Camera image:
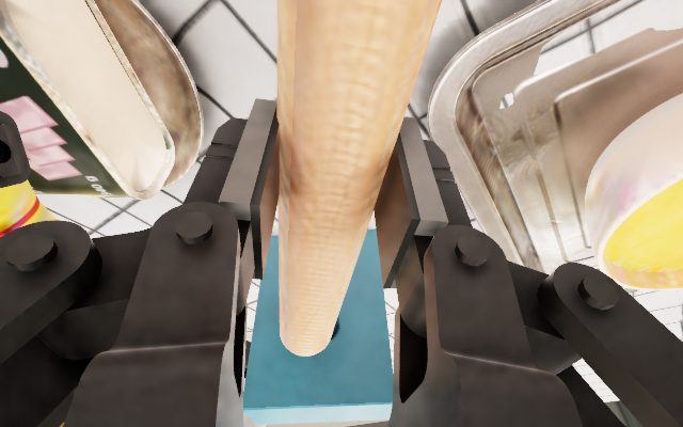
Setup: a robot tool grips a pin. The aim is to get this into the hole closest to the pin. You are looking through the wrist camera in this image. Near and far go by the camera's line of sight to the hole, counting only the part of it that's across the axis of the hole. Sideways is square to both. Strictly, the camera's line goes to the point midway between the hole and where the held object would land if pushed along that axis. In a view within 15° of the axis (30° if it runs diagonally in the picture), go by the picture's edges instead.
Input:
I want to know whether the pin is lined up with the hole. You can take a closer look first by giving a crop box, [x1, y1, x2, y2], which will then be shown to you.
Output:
[170, 177, 420, 427]
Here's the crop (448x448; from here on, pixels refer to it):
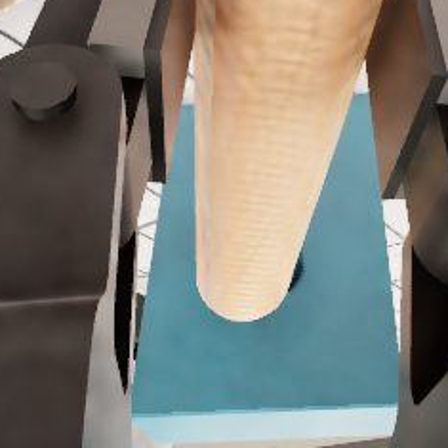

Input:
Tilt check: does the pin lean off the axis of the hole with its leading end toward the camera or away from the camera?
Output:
away

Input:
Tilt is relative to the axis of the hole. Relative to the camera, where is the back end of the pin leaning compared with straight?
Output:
Toward the camera

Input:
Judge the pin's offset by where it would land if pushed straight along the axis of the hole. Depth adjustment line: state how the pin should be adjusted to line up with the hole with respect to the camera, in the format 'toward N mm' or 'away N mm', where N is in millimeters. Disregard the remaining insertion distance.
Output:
away 14.0 mm

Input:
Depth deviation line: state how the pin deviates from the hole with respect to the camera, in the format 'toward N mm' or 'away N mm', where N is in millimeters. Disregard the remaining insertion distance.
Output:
toward 14.0 mm

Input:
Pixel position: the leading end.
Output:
x=243, y=277

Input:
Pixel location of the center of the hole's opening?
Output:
x=263, y=261

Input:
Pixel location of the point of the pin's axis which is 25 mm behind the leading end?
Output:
x=249, y=240

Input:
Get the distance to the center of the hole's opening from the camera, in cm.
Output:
21.3 cm

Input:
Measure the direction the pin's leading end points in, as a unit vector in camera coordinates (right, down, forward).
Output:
[-0.14, 0.63, 0.77]

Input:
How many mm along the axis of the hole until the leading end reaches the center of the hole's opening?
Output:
25.7 mm

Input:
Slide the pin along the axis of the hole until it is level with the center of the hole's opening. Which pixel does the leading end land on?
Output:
x=256, y=310
